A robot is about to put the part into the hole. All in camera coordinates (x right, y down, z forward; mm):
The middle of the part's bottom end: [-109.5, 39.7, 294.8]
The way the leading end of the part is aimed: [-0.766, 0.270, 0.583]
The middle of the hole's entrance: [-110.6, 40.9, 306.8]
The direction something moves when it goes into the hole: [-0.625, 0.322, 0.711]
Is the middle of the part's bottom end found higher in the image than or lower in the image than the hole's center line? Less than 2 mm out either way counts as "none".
lower
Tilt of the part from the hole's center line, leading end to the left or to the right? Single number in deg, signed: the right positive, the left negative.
-11
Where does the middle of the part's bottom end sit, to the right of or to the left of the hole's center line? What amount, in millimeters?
6 mm left
